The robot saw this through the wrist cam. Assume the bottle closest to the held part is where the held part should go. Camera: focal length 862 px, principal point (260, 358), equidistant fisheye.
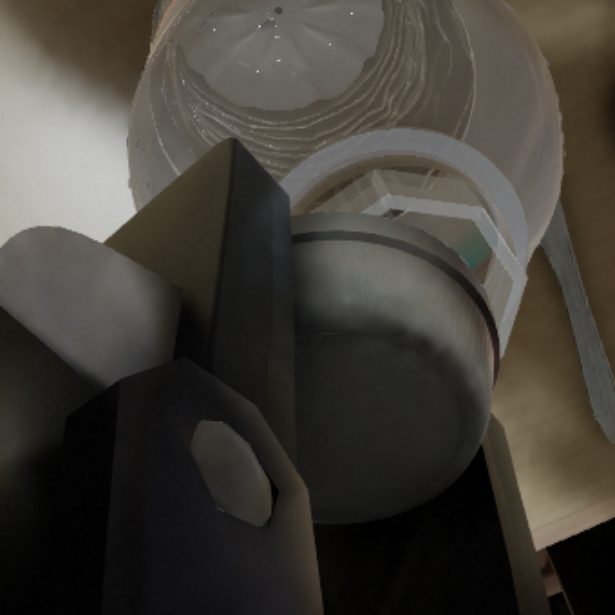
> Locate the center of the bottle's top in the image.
(409, 307)

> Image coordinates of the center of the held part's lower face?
(335, 347)

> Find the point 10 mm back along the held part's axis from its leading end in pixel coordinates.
(334, 421)

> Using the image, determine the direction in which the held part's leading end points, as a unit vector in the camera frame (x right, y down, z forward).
[0.08, -0.64, 0.76]

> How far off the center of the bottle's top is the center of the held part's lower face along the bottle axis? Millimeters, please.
5.1 mm

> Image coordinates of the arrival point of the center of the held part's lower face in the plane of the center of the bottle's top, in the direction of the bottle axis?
(329, 320)

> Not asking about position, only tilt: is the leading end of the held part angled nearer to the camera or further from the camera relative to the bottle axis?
Nearer

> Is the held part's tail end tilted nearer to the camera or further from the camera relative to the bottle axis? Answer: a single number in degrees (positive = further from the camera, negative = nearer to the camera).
+5.0

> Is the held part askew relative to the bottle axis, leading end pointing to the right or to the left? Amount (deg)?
Right, 9.7°

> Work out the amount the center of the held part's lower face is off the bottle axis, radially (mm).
8.1 mm
